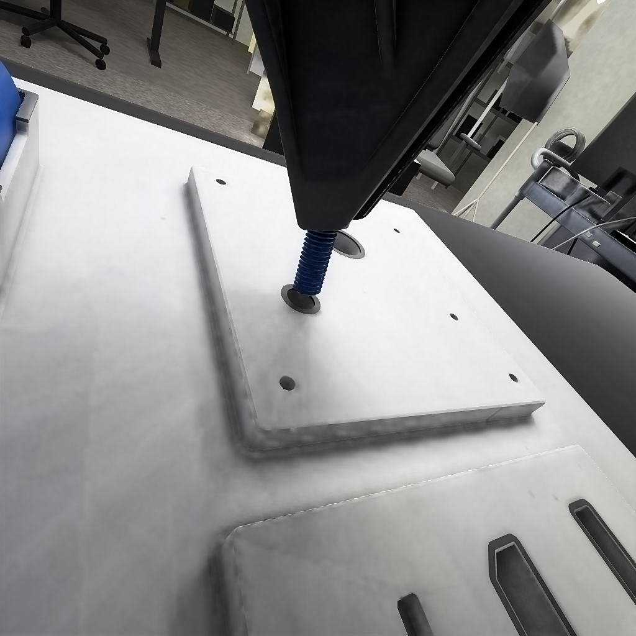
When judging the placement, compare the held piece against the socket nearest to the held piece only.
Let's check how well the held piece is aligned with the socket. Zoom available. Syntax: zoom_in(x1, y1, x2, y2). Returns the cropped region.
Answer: zoom_in(270, 200, 400, 330)
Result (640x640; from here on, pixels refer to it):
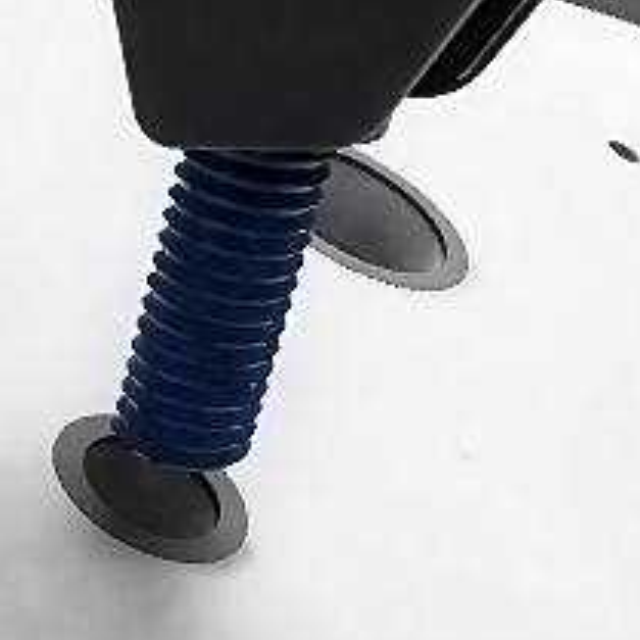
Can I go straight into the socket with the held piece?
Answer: No. Tilt the held piece's upper end 13.1° right and 6.9° towards the camera, pivoting on its leading end. Then push it straight in.
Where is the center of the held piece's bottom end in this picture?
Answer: [179, 441]
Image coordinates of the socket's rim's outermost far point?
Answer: [173, 449]
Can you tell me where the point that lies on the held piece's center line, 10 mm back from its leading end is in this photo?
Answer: [222, 282]
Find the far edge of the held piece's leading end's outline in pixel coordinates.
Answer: [195, 416]
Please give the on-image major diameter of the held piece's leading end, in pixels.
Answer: 140
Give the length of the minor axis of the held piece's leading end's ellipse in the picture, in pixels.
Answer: 60
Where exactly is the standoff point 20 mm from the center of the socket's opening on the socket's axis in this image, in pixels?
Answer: [307, 211]
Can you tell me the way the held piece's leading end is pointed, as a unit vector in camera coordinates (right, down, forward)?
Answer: [-0.25, 0.84, 0.48]
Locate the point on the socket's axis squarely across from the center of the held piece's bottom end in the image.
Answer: [176, 443]
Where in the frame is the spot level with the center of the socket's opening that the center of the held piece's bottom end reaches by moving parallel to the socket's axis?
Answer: [155, 483]
